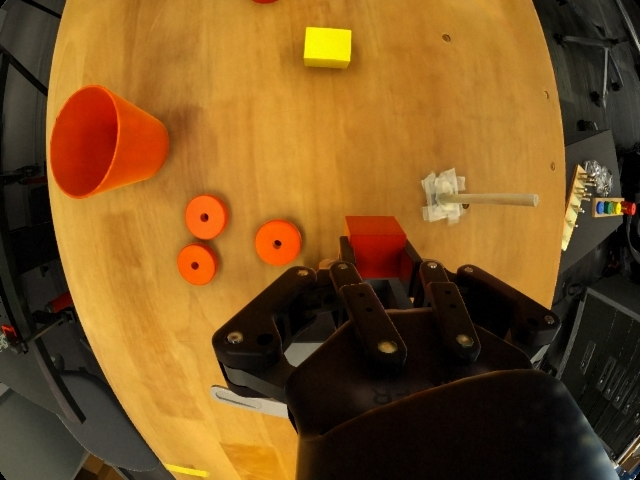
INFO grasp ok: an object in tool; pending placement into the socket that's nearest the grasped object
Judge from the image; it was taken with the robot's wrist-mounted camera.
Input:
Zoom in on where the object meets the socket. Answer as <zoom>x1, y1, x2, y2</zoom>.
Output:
<zoom>290, 210, 430, 350</zoom>
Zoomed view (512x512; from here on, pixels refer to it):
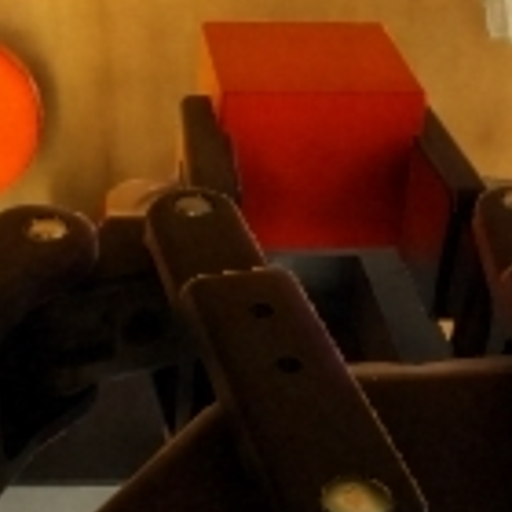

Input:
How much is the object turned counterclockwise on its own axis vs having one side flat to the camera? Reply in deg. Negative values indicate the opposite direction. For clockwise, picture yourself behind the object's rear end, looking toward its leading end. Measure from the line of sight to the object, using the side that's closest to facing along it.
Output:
+12

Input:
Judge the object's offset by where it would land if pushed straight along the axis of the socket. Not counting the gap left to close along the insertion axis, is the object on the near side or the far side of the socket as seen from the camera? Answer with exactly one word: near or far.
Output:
far

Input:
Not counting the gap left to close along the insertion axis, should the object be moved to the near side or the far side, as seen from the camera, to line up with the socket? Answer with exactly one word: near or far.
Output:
near
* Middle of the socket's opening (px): (284, 313)
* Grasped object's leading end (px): (296, 201)
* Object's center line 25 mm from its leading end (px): (307, 70)
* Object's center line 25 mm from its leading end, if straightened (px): (308, 71)
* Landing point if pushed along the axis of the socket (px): (288, 280)
